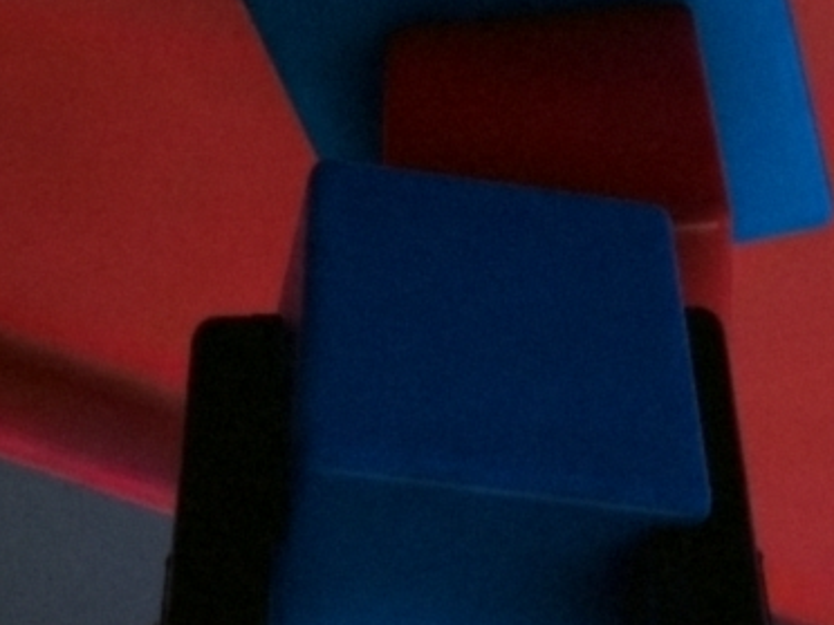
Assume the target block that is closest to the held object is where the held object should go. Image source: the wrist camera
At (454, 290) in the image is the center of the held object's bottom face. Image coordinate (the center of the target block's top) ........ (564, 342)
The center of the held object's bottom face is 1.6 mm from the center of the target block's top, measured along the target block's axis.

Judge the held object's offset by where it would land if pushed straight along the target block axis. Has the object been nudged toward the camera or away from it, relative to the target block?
Toward it
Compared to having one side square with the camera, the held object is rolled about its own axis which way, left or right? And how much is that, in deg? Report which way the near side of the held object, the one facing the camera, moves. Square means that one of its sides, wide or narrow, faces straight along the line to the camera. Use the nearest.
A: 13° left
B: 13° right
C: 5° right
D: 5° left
B
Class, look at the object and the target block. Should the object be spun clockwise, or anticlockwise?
anticlockwise
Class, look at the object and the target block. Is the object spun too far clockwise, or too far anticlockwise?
clockwise
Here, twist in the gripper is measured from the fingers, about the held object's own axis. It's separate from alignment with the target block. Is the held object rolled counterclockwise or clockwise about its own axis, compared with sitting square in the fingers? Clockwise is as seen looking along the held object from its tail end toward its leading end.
clockwise
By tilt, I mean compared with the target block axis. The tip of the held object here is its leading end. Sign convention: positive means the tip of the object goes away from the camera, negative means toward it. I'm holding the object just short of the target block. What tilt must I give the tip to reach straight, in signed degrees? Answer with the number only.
3
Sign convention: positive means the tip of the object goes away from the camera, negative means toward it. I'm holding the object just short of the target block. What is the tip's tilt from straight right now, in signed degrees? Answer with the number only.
-3
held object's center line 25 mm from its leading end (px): (461, 548)
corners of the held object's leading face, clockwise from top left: (312, 147), (673, 198), (577, 413), (260, 372)
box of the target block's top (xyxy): [380, 214, 735, 453]
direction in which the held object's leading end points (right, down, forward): [0.04, -0.69, 0.72]
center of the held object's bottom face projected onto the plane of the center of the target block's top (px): (454, 276)
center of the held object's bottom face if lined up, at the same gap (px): (565, 356)
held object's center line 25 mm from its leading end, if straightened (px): (460, 539)
